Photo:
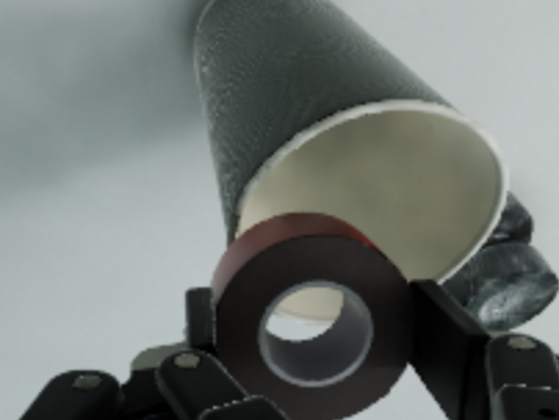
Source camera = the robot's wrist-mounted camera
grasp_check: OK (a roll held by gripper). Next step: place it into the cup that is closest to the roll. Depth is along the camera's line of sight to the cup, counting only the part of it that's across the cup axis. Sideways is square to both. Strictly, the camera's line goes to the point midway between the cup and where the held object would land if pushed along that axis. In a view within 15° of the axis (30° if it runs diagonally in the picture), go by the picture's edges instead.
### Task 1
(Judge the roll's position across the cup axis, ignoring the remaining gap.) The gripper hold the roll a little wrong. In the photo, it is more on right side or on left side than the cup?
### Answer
Left side

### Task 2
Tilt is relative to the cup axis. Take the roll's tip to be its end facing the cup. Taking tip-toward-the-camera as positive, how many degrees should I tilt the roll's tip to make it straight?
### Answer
27 degrees

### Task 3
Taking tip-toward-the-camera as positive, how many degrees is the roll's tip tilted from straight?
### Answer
-27 degrees
